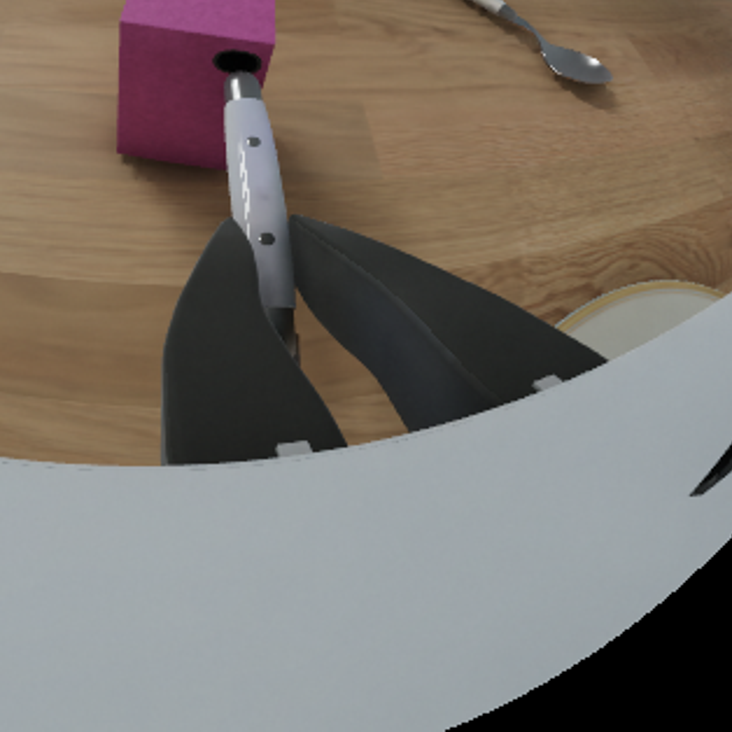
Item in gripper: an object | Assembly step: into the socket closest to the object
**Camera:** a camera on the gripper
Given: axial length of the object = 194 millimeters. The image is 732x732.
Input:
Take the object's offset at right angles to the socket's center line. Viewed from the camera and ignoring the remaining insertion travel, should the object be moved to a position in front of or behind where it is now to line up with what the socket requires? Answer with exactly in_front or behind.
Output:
behind
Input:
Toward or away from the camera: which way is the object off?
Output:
Toward the camera
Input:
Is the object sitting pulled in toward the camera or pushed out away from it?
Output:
Pulled in toward the camera, 5.0 mm.
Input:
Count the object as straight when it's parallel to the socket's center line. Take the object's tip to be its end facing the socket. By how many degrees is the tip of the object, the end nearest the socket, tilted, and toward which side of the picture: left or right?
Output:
8.9° to the left
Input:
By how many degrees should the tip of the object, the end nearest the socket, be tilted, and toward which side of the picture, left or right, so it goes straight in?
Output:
8.9° to the right
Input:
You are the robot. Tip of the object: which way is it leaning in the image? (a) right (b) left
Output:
b
